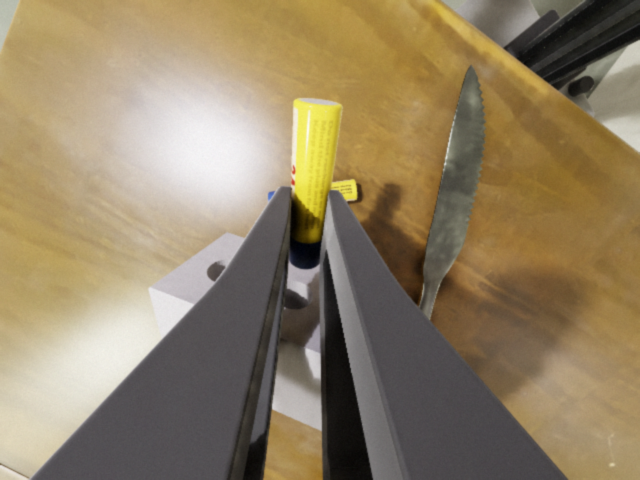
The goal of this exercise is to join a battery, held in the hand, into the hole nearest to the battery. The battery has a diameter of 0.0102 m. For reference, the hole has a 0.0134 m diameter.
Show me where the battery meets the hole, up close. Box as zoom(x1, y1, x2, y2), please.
zoom(160, 110, 420, 370)
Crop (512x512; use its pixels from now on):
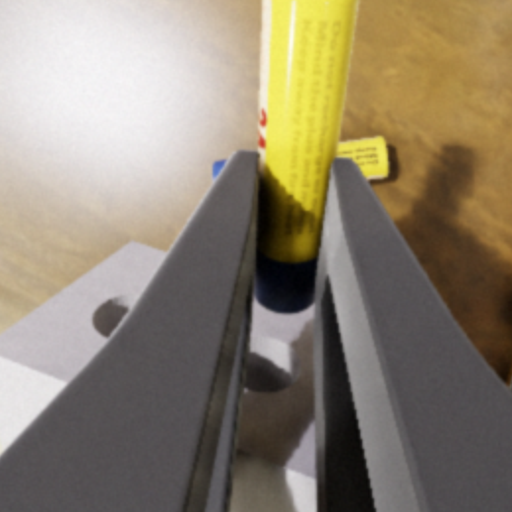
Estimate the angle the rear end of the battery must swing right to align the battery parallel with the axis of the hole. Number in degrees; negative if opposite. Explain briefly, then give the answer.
Leading end at x=284, y=297
30 mm back along its center line: x=300, y=114
If it were straight, that would be at x=318, y=111
The difference has a component of 16.3 px left
At about 8.02 px/mm, that's 16.3 / 8.02 = 2.0 mm
Its rear end leans asin(2.0 / 30) = 4° that way, so its leading end points right
=> +4
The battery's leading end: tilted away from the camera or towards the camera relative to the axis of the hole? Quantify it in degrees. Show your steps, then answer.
Leading end at x=284, y=297
30 mm back along its center line: x=300, y=114
If it were straight, that would be at x=318, y=111
The difference has a component of 5.4 px towards the camera
At about 2.12 px/mm, that's 5.4 / 2.12 = 2.5 mm
Its rear end leans asin(2.5 / 30) = 5° that way, so its leading end points away from the camera
=> away, 5 deg
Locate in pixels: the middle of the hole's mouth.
x=263, y=362
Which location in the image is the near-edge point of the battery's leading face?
x=281, y=320
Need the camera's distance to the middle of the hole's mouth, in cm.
8.5 cm
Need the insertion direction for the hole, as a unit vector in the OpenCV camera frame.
[-0.17, 0.84, 0.52]
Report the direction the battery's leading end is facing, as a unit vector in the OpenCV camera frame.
[-0.10, 0.80, 0.59]
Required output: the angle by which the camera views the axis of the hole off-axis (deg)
45 deg
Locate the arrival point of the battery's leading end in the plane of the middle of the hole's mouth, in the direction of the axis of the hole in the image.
x=273, y=362
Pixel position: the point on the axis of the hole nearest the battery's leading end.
x=274, y=297
